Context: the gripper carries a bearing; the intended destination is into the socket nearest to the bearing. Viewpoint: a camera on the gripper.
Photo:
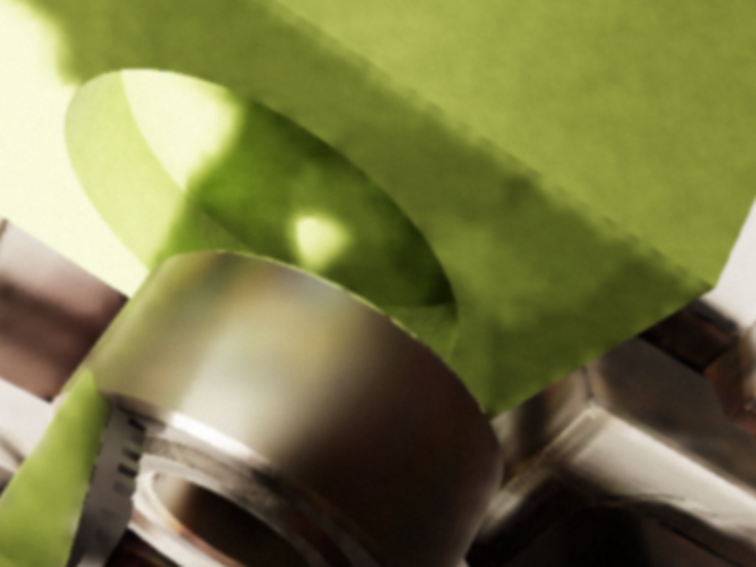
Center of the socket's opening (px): (253, 245)
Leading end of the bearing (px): (316, 390)
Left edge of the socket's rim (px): (63, 125)
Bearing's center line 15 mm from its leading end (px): (256, 487)
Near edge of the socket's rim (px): (306, 129)
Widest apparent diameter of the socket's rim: 457 px
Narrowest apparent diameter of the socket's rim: 210 px
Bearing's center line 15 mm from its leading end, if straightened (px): (256, 490)
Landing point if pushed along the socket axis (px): (355, 325)

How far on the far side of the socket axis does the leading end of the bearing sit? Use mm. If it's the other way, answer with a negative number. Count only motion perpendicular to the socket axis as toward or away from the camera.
3.5

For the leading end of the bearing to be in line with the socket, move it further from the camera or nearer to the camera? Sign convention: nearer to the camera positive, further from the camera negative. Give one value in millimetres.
3.5

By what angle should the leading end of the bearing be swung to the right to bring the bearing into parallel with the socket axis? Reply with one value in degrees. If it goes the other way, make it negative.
-1

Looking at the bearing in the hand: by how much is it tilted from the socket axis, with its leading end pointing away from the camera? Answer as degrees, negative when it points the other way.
4

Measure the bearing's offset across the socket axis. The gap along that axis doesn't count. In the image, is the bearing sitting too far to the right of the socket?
Yes

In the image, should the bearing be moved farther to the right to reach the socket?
No

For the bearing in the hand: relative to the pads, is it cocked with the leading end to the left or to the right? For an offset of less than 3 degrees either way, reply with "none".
Right
